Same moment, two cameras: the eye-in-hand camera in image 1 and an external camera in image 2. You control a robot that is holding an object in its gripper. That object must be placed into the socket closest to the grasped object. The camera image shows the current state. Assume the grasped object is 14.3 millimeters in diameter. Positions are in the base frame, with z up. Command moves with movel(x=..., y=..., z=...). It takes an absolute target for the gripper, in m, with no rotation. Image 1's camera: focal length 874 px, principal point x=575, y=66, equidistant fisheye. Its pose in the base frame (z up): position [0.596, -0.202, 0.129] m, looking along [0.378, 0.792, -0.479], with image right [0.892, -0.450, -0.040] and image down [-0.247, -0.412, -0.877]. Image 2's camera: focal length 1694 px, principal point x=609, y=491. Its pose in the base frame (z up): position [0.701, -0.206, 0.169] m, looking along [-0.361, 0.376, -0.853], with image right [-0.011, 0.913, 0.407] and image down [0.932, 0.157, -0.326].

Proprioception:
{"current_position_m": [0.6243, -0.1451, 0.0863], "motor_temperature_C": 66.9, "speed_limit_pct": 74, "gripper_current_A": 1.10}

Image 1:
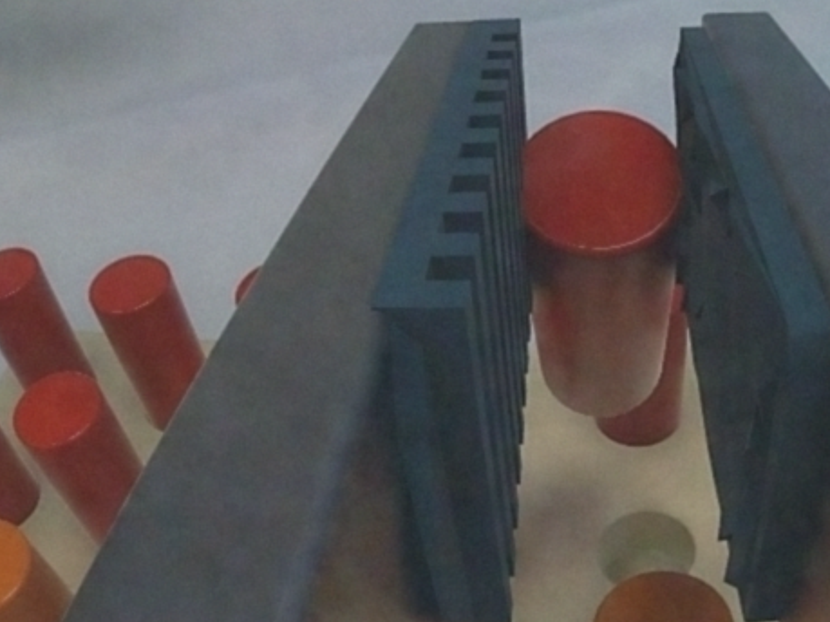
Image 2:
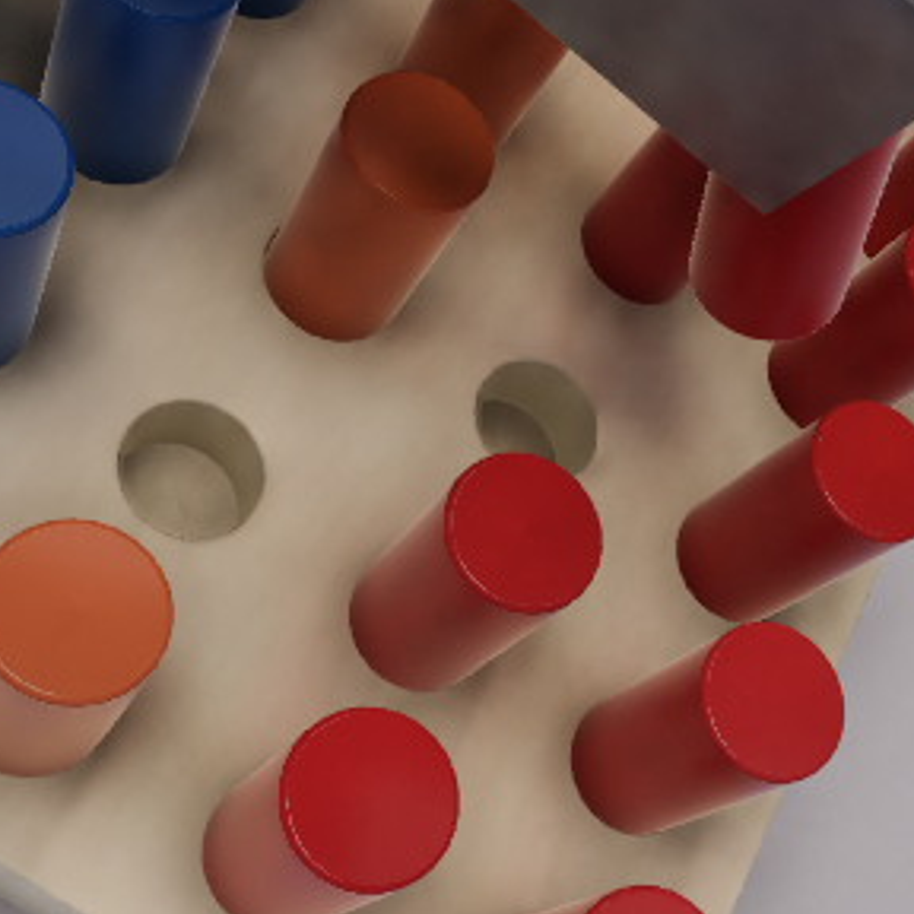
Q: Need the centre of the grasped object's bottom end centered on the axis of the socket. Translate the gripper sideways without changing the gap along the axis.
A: movel(x=0.6263, y=-0.1535, z=0.0863)
